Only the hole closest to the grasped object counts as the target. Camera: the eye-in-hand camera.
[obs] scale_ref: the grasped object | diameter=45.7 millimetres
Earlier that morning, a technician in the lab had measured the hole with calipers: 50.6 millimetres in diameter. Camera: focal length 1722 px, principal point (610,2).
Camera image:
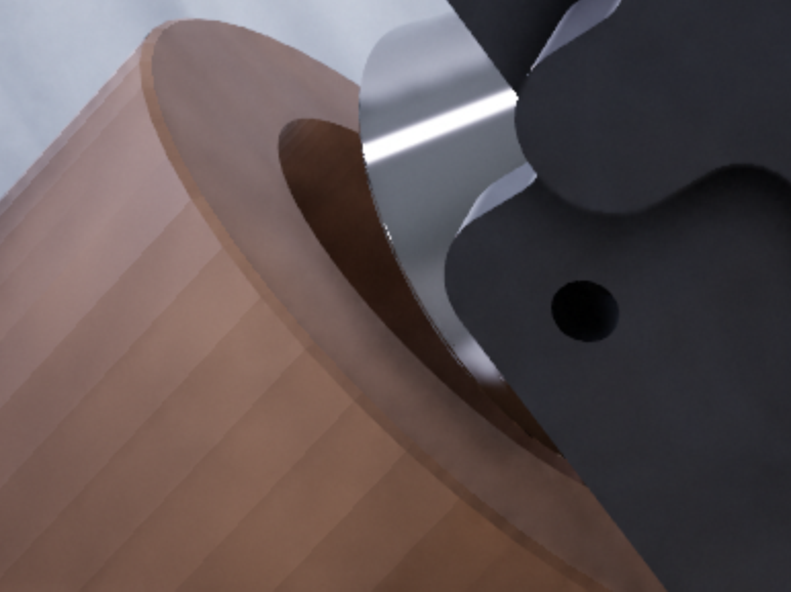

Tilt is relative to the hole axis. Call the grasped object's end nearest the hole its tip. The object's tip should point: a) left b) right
b
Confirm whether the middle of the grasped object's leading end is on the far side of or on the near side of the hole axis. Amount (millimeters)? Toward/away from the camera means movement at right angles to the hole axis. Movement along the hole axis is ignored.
6 mm to the near side
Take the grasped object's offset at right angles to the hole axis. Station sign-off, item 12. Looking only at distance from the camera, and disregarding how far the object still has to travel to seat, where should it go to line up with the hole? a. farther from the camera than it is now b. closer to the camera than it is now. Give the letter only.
a
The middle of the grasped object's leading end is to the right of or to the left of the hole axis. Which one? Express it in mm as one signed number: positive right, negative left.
-1
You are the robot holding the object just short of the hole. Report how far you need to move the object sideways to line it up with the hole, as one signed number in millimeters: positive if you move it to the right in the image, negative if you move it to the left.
+1 mm
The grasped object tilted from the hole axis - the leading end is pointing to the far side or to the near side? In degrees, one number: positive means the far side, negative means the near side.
13
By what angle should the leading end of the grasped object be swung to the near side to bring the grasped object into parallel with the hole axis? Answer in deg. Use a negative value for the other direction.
13
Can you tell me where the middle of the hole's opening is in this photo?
(481,301)
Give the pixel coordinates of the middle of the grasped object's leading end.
(523,240)
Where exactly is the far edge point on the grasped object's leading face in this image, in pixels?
(599,179)
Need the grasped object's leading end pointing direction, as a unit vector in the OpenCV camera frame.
[-0.79, 0.51, 0.33]
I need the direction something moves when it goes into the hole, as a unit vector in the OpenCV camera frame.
[-0.68, 0.73, 0.10]
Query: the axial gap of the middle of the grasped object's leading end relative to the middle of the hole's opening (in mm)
9
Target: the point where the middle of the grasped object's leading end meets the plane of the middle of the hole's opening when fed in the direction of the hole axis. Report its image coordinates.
(460,307)
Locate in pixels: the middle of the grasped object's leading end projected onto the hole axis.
(542,237)
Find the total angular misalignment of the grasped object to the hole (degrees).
19
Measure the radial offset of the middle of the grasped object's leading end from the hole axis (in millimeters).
6
